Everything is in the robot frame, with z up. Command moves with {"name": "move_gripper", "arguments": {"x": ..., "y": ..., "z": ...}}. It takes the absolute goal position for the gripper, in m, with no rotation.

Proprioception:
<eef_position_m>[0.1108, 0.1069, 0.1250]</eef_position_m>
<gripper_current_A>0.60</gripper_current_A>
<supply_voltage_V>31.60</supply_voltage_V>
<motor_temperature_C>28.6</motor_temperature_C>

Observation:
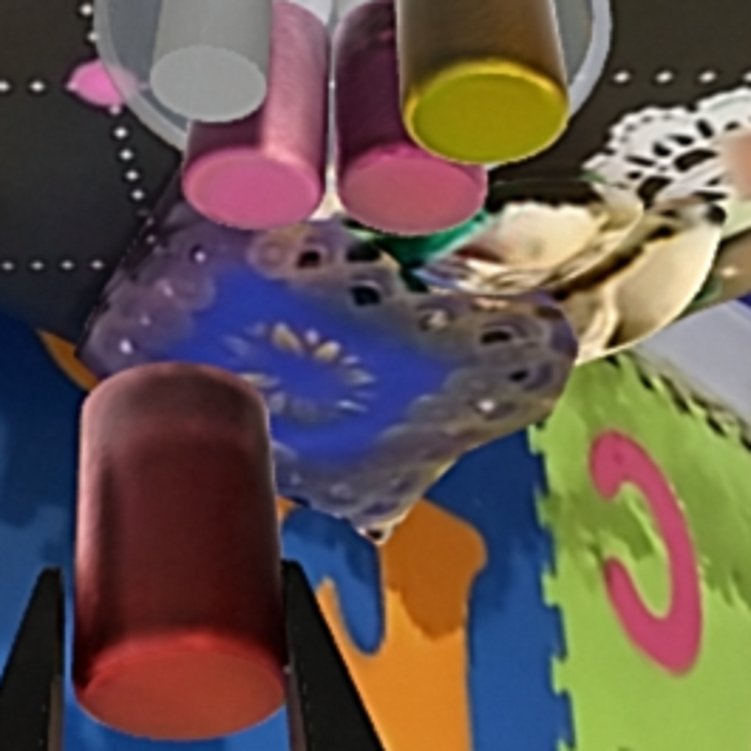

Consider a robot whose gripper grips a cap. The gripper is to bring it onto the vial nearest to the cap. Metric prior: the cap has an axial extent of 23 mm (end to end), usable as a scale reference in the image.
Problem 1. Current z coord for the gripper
0.1250
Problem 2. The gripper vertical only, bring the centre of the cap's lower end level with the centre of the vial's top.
{"name": "move_gripper", "arguments": {"x": 0.1108, "y": 0.1069, "z": 0.0915}}
